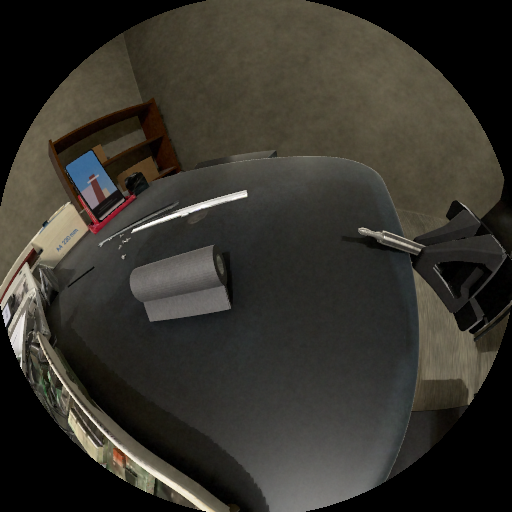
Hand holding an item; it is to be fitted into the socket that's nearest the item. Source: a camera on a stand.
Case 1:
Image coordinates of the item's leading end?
[358, 229]
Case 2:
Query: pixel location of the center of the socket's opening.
[220, 265]
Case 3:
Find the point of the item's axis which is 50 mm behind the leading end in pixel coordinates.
[420, 250]
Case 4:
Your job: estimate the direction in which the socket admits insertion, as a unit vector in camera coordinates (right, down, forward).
[-0.97, 0.24, 0.06]
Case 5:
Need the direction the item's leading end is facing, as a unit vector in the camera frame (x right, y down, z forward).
[-0.98, -0.18, -0.02]
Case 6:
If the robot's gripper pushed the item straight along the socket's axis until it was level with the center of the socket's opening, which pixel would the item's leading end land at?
[218, 264]
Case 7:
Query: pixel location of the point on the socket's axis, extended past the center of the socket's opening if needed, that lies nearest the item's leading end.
[355, 231]
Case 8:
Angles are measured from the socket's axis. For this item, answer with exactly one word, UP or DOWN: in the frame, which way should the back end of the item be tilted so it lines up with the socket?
UP
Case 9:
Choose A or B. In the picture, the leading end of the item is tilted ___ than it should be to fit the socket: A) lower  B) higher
B
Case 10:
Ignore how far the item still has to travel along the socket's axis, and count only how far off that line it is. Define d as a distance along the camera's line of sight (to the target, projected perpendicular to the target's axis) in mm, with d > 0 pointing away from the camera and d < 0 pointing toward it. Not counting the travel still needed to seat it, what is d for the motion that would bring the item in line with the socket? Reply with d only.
3
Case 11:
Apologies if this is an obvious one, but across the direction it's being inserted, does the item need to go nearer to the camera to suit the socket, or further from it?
further
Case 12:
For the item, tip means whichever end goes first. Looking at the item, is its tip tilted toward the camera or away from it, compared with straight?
toward
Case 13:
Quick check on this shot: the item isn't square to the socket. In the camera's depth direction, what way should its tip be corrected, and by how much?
Away from the camera, 5°
